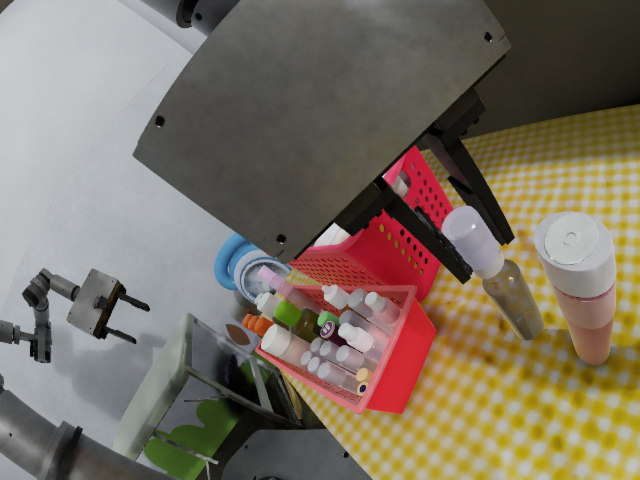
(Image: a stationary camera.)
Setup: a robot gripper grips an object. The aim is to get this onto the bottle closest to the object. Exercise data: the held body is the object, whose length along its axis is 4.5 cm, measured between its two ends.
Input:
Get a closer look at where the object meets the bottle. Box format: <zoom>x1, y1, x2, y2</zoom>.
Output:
<zoom>430, 190, 540, 300</zoom>
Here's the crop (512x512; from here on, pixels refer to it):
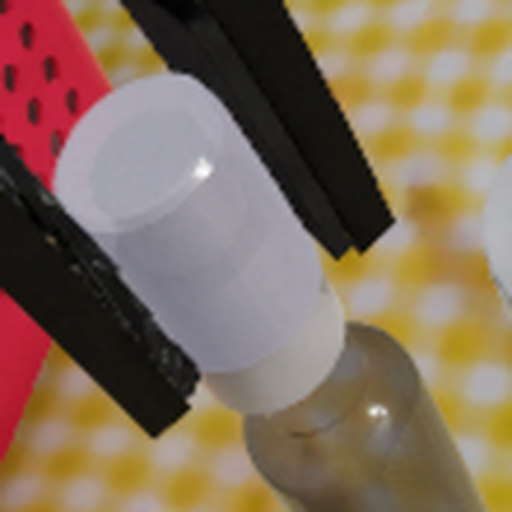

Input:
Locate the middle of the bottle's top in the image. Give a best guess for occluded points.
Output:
[311, 379]

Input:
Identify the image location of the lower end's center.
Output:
[271, 341]

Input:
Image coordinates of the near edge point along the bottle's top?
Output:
[337, 418]

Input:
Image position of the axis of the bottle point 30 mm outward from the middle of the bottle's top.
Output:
[232, 262]

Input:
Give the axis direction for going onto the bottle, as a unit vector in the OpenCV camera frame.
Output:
[0.72, 0.59, 0.35]

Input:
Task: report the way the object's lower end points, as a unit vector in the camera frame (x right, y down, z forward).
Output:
[0.72, 0.57, 0.39]

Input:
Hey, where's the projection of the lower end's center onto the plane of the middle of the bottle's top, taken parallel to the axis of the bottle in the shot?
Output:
[309, 398]

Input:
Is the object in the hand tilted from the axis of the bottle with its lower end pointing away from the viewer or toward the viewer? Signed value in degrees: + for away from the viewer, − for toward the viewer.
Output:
2.4

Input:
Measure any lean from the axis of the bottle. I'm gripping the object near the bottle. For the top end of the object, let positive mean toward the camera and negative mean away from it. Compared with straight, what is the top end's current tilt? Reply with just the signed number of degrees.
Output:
2.4

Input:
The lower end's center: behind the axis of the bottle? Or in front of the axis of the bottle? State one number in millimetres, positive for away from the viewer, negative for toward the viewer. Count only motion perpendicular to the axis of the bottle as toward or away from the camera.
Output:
-2.7
